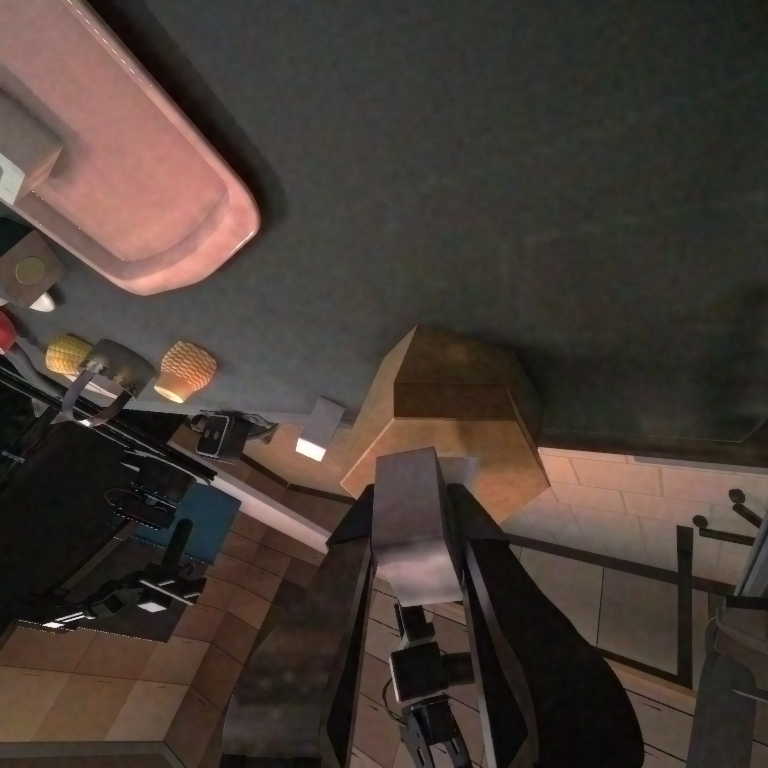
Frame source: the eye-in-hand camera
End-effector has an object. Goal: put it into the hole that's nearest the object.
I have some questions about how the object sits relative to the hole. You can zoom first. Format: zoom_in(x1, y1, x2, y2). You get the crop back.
zoom_in(240, 370, 550, 680)
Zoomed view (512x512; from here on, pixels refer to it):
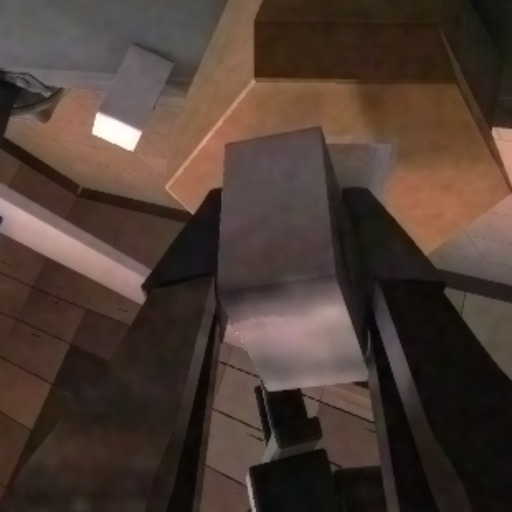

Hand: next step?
Tilt the object's rear end 3° to the far side, pivoting on its leading end. Turn it 16° clockwise, as seen from its rear end. Move the object 11 mm right and 24 mm to the far side. Then push it straight in.

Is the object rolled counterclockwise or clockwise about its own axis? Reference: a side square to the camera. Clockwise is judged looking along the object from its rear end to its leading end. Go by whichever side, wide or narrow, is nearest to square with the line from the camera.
Counterclockwise

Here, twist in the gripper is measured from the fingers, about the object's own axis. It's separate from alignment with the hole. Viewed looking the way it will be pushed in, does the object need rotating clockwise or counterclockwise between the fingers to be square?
clockwise
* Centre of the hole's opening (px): (338, 191)
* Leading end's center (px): (291, 186)
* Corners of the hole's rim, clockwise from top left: (299, 142), (393, 144), (373, 233), (291, 232)
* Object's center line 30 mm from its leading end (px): (298, 308)
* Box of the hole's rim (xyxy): [291, 142, 393, 233]
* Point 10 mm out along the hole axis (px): (342, 223)
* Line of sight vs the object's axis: 50°
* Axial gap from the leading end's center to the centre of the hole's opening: 15 mm
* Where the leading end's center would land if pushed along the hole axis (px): (288, 135)
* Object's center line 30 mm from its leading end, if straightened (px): (299, 312)
